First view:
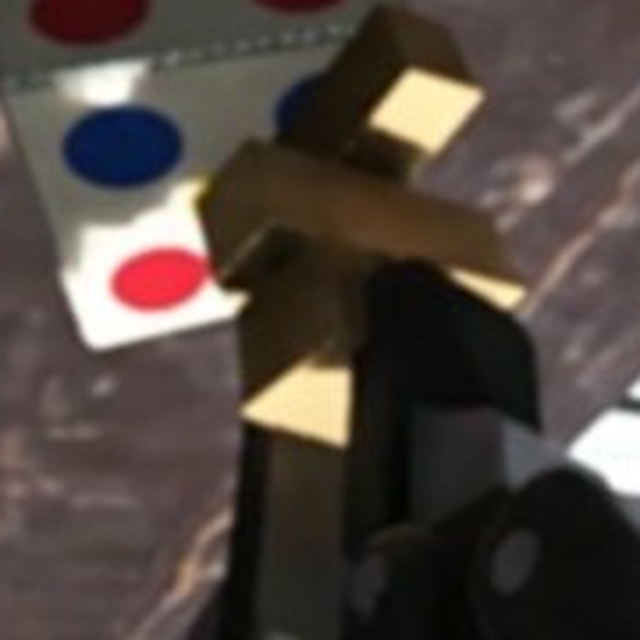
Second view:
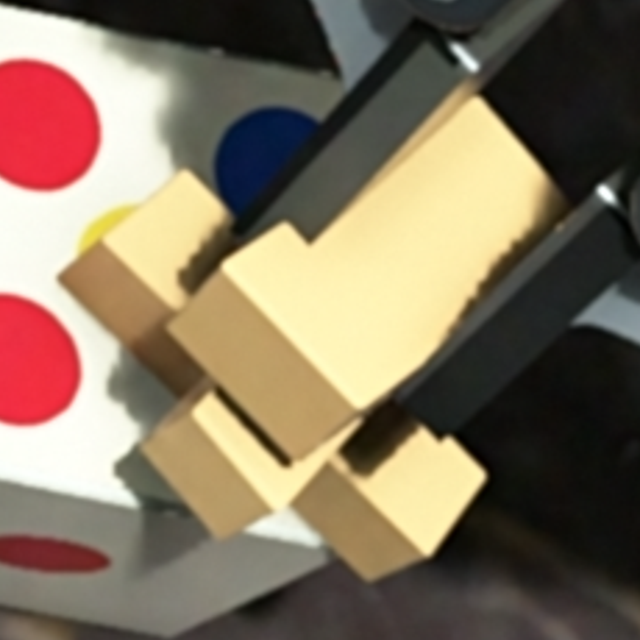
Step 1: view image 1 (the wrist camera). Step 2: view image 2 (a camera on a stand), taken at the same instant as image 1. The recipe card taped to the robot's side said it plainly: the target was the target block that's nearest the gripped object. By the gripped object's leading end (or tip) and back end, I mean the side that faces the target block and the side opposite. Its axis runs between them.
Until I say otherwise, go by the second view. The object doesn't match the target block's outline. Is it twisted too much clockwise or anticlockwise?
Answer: clockwise
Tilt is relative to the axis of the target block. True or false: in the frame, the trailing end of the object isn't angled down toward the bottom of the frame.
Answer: True
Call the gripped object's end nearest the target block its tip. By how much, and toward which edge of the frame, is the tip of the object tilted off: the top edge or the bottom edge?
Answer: 7° toward the bottom edge
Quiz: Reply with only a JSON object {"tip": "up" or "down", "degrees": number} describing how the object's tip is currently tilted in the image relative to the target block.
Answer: {"tip": "down", "degrees": 7}
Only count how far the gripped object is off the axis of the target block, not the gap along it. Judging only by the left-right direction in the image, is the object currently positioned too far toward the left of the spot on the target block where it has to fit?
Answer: Yes
